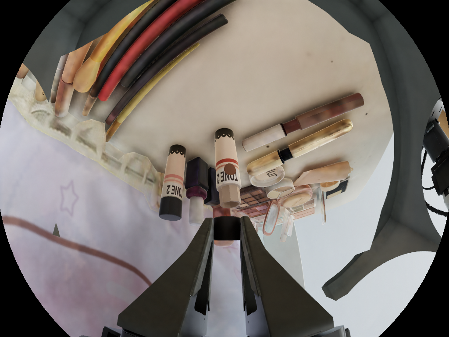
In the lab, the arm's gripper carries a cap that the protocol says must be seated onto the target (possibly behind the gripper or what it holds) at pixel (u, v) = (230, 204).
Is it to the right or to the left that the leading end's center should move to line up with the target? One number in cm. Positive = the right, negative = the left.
0.3
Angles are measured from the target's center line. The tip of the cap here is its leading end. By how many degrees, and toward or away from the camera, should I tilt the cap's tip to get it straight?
9 degrees, away from the camera.
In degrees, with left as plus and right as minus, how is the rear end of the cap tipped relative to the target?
+4°
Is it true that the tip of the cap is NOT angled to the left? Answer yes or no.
yes
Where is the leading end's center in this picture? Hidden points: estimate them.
[227, 218]
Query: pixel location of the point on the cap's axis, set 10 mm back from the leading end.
[227, 231]
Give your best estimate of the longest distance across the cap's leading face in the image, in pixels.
28
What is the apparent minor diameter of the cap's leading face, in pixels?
4
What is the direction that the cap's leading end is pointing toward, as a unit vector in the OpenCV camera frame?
[0.00, -0.90, 0.43]
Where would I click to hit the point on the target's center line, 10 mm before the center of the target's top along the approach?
[231, 218]
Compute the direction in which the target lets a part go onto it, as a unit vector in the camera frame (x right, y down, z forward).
[-0.07, -0.82, 0.57]
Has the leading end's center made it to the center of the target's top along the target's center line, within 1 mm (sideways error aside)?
No
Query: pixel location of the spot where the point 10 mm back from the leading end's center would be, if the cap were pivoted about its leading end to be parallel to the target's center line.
[228, 231]
